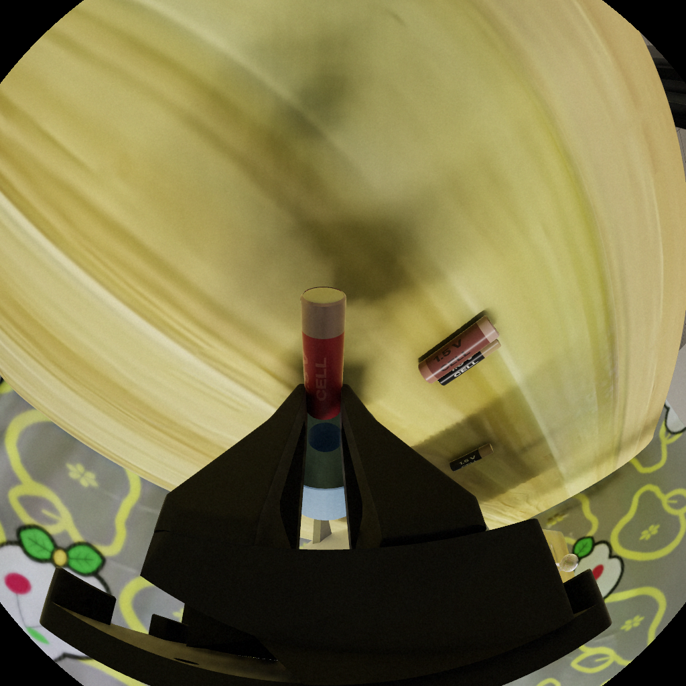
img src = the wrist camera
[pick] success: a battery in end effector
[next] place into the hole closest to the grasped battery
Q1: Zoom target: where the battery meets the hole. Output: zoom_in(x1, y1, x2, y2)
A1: zoom_in(170, 290, 420, 540)
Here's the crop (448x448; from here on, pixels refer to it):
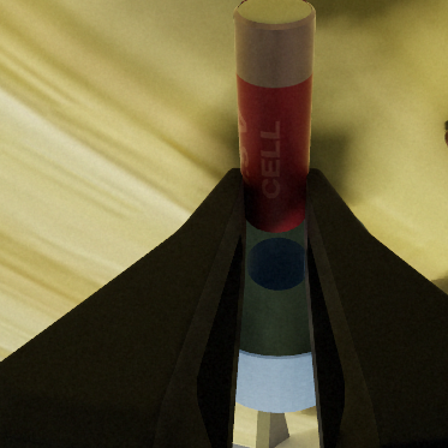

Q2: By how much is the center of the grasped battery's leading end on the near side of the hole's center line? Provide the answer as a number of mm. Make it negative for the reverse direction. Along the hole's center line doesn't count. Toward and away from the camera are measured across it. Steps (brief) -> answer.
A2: Leading end at [275, 214], hole at [278, 263]
Gap along the axis ≈ 23.8 mm
Pushed straight in, it lands at [275, 269]
Its miss has a component of 6.7 px to the near side
Scale that way ≈ 3.15 px/mm
Offset = 6.7 / 3.15 = 2.1 mm
Answer: 2.1

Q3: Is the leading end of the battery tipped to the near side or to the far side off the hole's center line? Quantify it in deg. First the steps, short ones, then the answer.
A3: Leading end at [275, 214]
50 mm back along its center line: [274, 10]
If it were straight, that would be at [275, 24]
The difference has a component of 15.1 px to the far side
At about 2.99 px/mm, that's 15.1 / 2.99 = 5.1 mm
Its back end leans asin(5.1 / 50) = 6° that way, so its leading end points to the near side
Answer: 6° to the near side
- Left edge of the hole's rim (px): [245, 262]
